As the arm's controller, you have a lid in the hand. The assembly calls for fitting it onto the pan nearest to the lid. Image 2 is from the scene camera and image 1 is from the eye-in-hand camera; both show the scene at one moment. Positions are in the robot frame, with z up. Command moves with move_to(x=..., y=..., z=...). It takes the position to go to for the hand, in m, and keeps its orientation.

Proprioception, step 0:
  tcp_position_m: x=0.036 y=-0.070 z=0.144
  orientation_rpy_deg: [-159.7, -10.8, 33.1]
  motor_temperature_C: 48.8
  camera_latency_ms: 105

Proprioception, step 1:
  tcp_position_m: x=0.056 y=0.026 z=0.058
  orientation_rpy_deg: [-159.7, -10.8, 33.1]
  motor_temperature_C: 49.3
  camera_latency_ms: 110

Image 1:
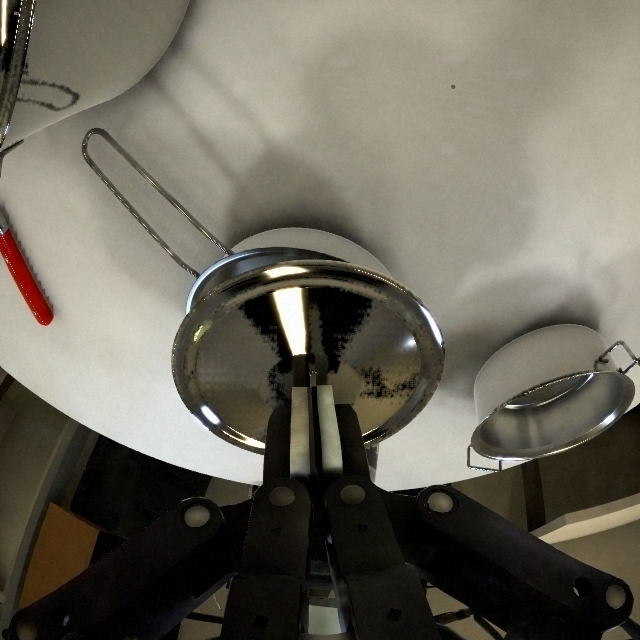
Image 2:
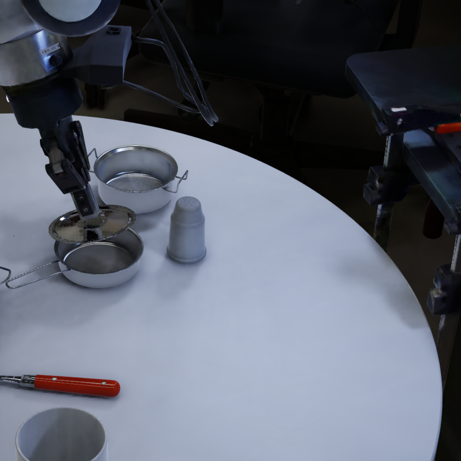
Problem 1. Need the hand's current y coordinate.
0.026
